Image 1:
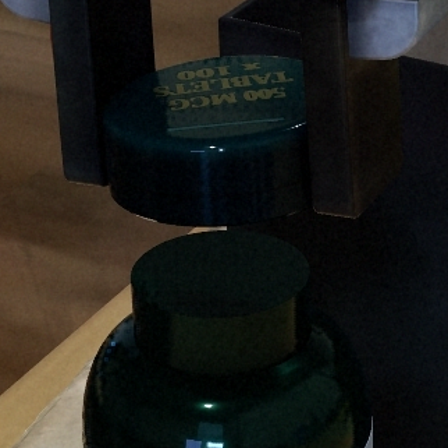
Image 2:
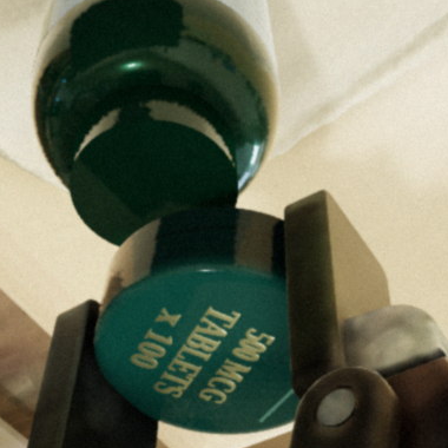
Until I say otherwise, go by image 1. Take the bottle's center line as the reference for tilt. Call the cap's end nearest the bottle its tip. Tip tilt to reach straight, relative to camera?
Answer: 4.6° away from the camera.
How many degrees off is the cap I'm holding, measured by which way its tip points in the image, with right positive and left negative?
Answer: 3.0°
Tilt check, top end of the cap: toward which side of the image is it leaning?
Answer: Left
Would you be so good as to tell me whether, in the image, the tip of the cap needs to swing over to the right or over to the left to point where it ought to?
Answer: It needs to swing 3.0° over to the left.
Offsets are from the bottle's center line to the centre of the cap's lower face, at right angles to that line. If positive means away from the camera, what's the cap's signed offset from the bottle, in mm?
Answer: -12.2 mm
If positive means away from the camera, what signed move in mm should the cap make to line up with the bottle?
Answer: +12.2 mm
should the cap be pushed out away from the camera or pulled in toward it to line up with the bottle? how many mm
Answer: pushed out away from the camera, 12.2 mm
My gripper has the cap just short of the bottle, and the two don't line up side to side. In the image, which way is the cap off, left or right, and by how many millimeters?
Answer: Right, 2.7 mm
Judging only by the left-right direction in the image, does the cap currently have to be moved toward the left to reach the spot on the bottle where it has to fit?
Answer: Yes
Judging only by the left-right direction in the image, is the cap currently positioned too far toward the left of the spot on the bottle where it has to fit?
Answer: No
